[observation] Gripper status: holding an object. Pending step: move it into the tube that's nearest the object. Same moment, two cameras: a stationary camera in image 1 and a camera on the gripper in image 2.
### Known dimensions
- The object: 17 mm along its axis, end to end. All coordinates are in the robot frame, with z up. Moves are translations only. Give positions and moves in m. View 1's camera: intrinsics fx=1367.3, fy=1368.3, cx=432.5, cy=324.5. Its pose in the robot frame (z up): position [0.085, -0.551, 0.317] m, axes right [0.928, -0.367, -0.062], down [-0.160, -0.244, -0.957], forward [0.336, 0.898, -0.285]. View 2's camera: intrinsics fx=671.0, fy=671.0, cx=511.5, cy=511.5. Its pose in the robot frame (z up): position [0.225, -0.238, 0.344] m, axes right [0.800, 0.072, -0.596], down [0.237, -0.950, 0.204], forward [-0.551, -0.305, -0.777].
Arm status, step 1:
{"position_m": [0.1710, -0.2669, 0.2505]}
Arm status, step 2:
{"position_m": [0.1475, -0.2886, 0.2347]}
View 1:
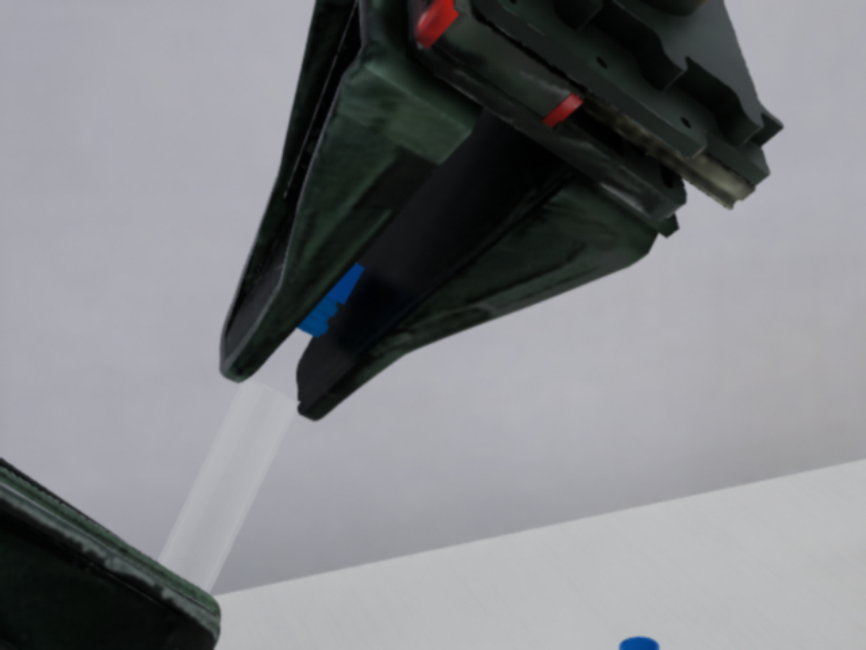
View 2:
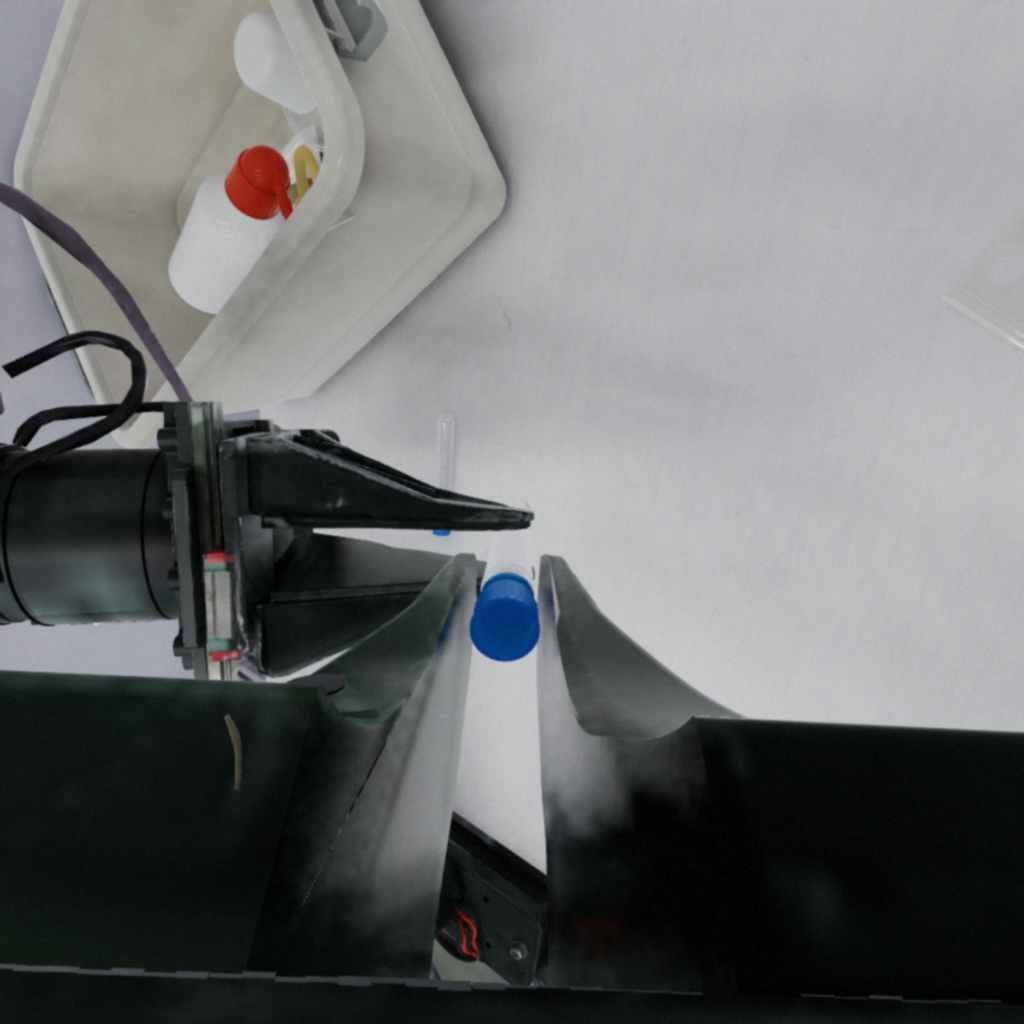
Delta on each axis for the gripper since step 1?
[-0.0235, -0.0217, -0.0158]
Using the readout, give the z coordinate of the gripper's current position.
0.2347 m
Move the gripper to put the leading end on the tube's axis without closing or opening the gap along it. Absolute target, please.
[0.1476, -0.2911, 0.2351]
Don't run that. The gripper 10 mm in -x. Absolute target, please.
[0.1375, -0.2886, 0.2347]
